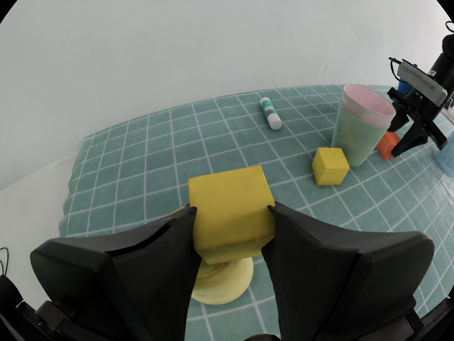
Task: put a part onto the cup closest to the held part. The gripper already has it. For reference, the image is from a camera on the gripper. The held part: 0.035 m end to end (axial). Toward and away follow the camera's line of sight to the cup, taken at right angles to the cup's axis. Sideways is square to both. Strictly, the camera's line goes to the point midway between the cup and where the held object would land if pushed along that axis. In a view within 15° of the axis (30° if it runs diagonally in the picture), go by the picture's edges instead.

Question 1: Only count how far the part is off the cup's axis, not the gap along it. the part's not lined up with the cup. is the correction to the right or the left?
to the left
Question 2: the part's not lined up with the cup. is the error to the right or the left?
to the right
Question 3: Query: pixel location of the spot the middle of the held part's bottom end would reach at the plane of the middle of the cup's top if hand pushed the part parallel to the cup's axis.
[234, 233]
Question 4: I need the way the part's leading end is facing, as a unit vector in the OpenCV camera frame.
[0.06, 0.61, 0.79]
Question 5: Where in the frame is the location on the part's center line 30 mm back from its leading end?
[232, 208]
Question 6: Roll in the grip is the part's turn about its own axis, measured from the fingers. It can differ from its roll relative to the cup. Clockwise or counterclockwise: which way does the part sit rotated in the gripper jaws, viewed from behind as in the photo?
Counterclockwise
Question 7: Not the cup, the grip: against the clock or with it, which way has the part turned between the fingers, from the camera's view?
against
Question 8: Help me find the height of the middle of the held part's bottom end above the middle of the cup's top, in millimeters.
3.7 mm
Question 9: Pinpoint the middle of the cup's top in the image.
[195, 241]
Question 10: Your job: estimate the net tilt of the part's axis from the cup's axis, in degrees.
3°
